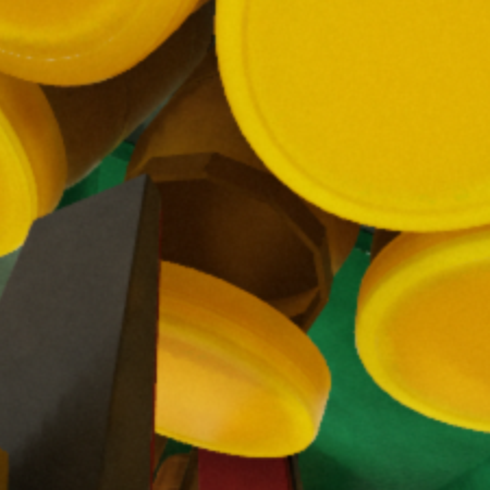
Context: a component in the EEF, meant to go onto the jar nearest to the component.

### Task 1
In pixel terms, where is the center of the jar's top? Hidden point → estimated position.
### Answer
[206, 276]

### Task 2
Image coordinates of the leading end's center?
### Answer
[188, 350]

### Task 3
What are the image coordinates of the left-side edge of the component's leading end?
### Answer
[55, 294]

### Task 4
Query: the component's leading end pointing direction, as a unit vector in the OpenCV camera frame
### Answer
[0.32, -0.79, 0.51]

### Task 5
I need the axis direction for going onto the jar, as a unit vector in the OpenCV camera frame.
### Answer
[0.30, -0.71, 0.64]

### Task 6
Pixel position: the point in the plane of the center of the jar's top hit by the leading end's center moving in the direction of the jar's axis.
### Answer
[211, 297]

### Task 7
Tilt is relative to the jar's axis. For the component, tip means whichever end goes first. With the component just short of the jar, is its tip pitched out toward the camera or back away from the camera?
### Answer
Out toward the camera

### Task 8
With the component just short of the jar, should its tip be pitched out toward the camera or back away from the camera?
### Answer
Back away from the camera

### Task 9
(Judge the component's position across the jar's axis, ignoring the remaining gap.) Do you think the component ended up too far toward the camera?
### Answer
No

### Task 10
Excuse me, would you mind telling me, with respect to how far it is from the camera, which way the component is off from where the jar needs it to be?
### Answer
Too far from the camera
